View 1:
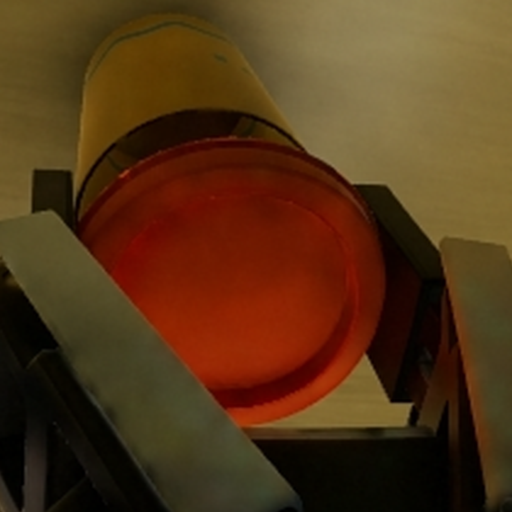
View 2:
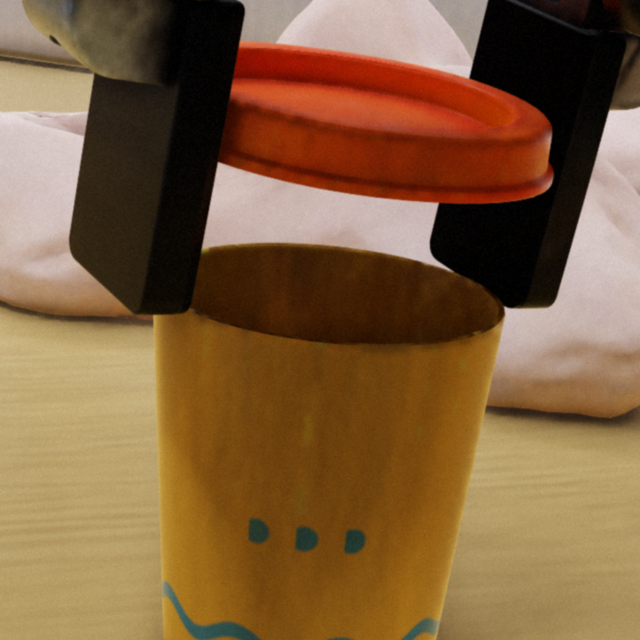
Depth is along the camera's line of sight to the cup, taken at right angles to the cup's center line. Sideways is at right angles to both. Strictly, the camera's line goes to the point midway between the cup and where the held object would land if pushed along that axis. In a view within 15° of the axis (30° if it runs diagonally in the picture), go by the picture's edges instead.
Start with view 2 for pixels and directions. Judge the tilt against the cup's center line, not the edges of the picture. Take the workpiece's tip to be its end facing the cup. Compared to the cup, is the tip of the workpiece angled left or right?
Left.
